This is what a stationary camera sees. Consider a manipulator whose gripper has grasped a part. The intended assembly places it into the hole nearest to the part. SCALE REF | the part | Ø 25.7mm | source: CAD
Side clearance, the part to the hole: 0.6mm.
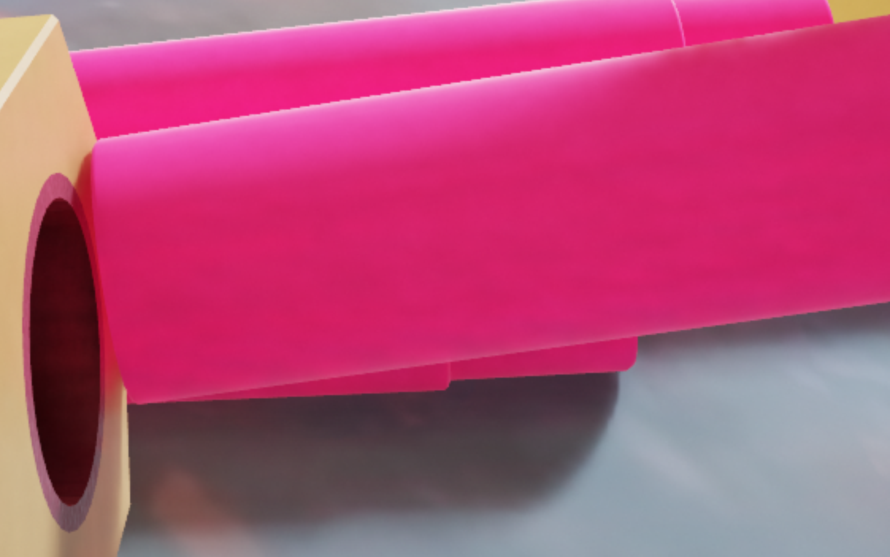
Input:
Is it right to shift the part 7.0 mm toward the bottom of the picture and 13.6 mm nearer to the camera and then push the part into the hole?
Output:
Not yet. Swing the part's back end 6° toward the bottom of the picture and 5° nearer to the camera, pivoting on its leading end. Then make that move, and guide it straight in.
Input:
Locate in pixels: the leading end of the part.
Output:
(115, 271)
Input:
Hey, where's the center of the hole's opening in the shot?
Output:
(68, 349)
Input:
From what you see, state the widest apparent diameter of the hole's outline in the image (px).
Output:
308
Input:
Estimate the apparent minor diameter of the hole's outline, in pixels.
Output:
70
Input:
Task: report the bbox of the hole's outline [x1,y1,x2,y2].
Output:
[29, 197, 100, 505]
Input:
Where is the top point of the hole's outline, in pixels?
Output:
(61, 197)
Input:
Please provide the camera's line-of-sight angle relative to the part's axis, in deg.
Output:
84
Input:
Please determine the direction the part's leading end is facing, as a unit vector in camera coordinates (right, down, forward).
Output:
[-0.98, 0.15, 0.12]
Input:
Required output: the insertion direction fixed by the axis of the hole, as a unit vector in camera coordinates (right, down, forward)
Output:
[-0.97, 0.07, 0.22]
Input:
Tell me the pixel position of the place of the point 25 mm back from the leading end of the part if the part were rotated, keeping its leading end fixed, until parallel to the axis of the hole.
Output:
(378, 258)
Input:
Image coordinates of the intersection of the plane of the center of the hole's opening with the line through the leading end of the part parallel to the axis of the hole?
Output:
(96, 272)
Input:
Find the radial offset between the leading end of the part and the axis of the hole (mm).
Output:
15.3
